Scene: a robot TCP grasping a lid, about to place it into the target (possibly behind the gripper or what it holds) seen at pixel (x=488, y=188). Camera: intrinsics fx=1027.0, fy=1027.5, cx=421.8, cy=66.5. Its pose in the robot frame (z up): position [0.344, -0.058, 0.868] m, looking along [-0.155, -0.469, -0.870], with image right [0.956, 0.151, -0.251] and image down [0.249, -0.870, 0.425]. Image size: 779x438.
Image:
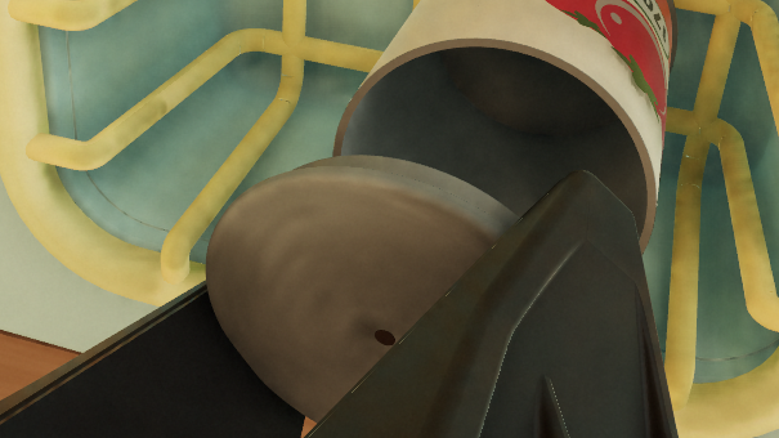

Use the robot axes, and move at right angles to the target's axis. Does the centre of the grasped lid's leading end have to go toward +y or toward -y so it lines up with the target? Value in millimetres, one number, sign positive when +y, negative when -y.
+3.0
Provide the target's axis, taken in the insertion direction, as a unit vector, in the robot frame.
[0.00, 0.00, -1.00]
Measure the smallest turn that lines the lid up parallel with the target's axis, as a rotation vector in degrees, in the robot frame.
[-9, 3, 0]
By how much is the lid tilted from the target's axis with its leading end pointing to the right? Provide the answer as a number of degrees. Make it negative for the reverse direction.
+1
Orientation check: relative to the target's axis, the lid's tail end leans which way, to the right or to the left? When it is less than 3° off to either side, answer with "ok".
ok
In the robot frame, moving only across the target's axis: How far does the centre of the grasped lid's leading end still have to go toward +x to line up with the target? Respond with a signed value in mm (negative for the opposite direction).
+5.3
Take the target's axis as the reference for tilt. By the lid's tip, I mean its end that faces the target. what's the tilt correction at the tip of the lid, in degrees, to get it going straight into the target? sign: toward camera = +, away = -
-9°
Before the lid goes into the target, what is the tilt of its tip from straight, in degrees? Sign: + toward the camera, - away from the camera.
+9°
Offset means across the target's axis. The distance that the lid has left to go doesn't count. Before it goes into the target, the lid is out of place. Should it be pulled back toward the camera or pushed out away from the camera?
Pulled back
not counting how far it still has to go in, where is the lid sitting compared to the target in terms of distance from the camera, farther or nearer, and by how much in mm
farther, 3.7 mm
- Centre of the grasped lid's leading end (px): (406,291)
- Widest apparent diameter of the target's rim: 311 px
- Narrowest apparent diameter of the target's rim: 257 px
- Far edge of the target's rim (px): (442,300)
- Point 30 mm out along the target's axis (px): (435,332)
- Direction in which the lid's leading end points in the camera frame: [0.31, -0.55, 0.78]
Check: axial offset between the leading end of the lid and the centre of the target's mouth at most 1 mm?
No
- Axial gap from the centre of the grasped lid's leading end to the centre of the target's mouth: 21.3 mm
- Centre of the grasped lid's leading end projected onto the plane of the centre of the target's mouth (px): (447,195)
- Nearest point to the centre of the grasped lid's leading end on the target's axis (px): (453,284)
